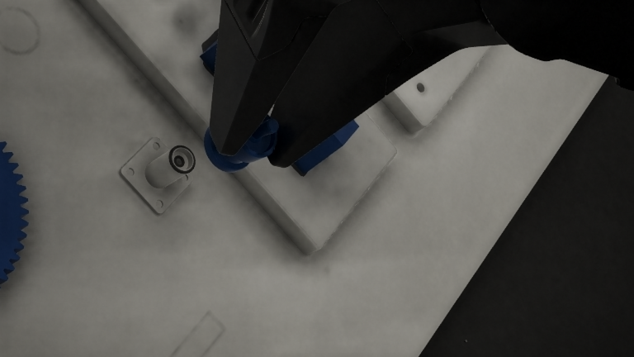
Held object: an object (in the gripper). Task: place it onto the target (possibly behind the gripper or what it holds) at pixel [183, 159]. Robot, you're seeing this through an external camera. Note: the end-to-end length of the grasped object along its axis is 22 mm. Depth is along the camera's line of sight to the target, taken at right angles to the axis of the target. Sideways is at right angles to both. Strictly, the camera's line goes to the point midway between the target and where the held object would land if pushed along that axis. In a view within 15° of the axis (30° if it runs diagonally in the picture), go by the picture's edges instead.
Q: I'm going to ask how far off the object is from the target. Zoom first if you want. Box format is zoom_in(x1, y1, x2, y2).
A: zoom_in(140, 90, 330, 280)
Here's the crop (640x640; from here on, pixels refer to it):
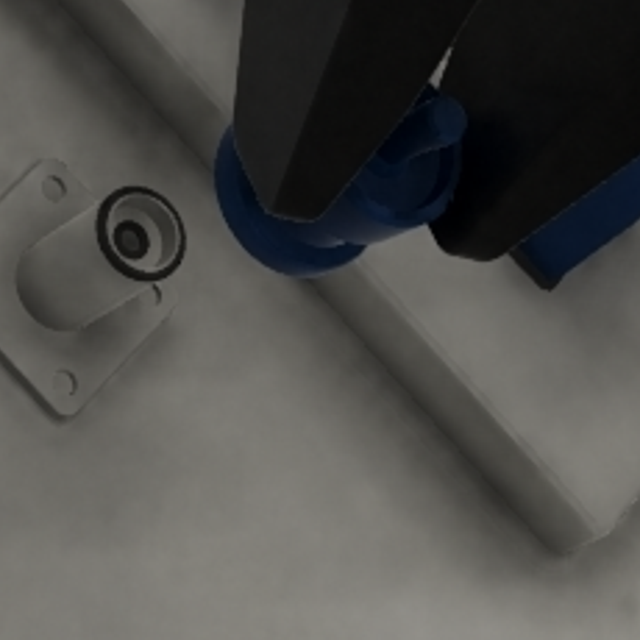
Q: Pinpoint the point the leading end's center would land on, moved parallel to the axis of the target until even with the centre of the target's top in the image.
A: [138, 280]
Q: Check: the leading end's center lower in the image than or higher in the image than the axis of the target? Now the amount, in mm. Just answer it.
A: lower, 3.2 mm
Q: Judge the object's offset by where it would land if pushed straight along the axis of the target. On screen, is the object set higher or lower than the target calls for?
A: lower
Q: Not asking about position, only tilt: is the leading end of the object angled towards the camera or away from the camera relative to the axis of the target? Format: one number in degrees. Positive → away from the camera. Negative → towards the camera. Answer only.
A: -1
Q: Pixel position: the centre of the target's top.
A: [143, 232]
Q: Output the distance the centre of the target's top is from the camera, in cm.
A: 35.1 cm
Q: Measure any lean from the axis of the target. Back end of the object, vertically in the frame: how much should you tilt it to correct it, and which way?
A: 4°, up
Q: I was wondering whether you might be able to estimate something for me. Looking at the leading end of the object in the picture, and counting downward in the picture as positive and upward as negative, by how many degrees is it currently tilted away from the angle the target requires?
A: -4°
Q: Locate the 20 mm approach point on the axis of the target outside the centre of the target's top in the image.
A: [262, 158]
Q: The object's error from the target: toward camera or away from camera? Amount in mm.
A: Toward camera, 2.9 mm.
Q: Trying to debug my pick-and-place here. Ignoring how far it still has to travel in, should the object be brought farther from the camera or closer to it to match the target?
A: Farther
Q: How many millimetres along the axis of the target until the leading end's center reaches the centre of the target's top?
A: 24.9 mm
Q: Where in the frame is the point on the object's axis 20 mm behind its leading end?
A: [434, 125]
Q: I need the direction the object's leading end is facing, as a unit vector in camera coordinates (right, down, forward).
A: [-0.60, 0.22, 0.77]
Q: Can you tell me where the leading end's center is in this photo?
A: [288, 190]
